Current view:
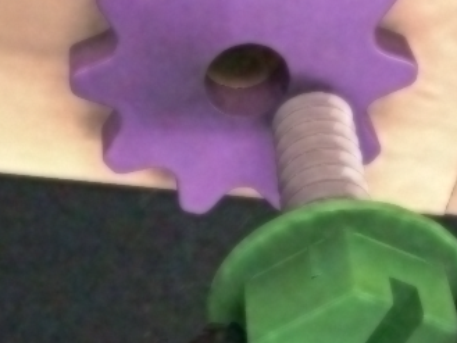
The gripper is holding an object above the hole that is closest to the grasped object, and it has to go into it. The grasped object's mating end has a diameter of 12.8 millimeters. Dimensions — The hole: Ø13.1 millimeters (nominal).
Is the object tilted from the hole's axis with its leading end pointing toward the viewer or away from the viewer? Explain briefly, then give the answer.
If it were straight, the object would be seen about 35° from end-on
It's seen about 31° from end-on
Its back end leans 35 - 31 = 4° toward the viewer, so its leading end points away from the viewer
Answer: Away
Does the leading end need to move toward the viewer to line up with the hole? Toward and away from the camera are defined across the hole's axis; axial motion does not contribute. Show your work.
Leading end at (316, 117), hole at (247, 81)
Gap along the axis ≈ 2.4 mm
Pushed straight in, it lands at (313, 109)
Its miss has a component of 44.2 px away from the viewer
Scale that way ≈ 5.34 px/mm
Offset = 44.2 / 5.34 = 8.3 mm
Answer: Yes
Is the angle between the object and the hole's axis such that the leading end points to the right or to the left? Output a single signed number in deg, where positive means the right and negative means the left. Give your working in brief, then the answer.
Leading end at (316, 117)
50 mm back along its center line: (352, 329)
If it were straight, that would be at (383, 342)
The difference has a component of 27.4 px to the left
At about 8.2 px/mm, that's 27.4 / 8.2 = 3.3 mm
Its back end leans asin(3.3 / 50) = 4° that way, so its leading end points to the right
Answer: +4
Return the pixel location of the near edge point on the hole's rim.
(237, 45)
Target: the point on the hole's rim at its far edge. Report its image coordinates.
(256, 115)
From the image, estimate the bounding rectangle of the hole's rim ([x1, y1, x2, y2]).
[204, 43, 289, 116]
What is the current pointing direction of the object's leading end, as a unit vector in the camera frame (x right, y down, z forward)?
[-0.04, -0.55, 0.84]
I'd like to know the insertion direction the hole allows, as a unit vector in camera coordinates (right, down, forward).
[-0.12, -0.58, 0.80]
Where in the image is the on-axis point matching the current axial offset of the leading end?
(249, 89)
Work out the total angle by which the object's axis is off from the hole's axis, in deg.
5 deg
